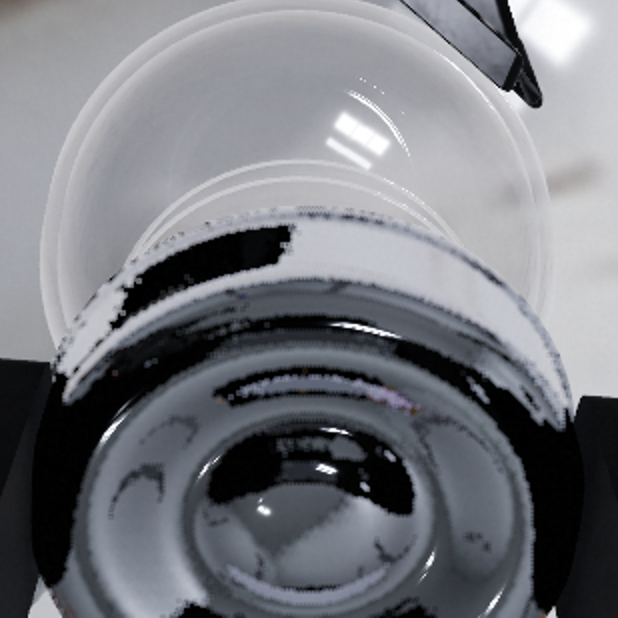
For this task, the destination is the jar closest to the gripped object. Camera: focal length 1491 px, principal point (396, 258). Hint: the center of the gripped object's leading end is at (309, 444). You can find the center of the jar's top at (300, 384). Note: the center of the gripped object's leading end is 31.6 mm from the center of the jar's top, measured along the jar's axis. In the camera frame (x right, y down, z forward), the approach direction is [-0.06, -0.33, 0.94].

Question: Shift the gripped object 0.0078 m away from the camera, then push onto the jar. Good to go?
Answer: Not yet. Swing the gripped object's tail end 7.2° toward the camera, pivoting on its leading end. Then make that move, and slide it straight on.
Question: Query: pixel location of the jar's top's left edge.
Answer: (100, 384)
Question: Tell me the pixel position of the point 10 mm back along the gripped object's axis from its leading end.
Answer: (308, 505)
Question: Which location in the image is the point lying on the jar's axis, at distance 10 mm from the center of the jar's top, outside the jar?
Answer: (299, 420)
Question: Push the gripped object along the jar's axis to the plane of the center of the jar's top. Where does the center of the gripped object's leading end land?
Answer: (308, 324)
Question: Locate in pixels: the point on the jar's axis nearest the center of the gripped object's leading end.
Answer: (298, 514)
